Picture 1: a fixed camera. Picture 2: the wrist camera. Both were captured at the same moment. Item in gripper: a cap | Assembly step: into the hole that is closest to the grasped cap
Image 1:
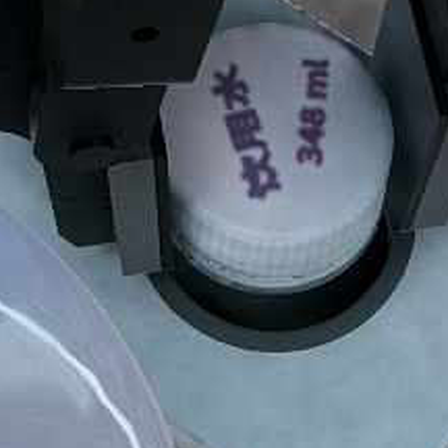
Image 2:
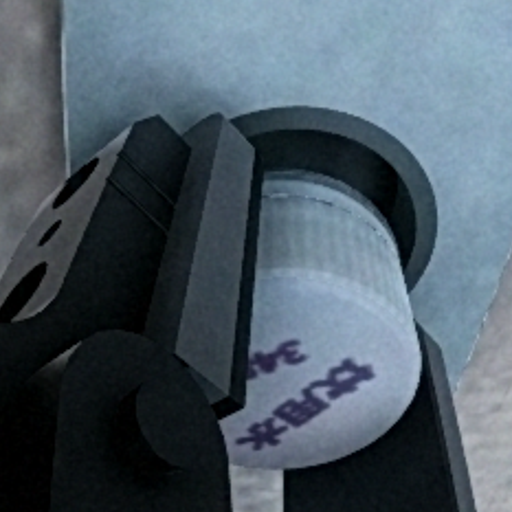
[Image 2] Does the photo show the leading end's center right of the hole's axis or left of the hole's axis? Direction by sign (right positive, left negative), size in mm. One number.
-2

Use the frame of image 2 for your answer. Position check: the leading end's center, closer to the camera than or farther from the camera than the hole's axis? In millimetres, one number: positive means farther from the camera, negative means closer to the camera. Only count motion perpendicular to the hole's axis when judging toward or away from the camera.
+2

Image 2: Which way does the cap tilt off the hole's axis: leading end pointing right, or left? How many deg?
3 degrees right

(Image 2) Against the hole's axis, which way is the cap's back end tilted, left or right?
Left
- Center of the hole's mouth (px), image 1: (275, 214)
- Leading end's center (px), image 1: (270, 185)
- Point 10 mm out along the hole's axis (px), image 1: (276, 190)
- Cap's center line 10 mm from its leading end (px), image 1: (275, 157)
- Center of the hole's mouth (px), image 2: (290, 245)
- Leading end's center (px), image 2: (276, 277)
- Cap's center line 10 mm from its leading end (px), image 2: (278, 330)
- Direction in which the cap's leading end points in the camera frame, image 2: [-0.05, -0.54, 0.84]
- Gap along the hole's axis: 4 mm
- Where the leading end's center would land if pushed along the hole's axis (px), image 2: (273, 258)
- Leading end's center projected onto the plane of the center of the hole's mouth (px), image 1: (270, 194)

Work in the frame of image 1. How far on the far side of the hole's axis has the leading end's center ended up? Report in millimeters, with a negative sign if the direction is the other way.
+3

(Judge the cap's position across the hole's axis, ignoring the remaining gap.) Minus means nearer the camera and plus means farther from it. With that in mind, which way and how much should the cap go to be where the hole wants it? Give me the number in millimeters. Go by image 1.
-3 mm

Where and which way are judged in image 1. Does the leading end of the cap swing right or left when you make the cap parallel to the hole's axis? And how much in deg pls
3 degrees right
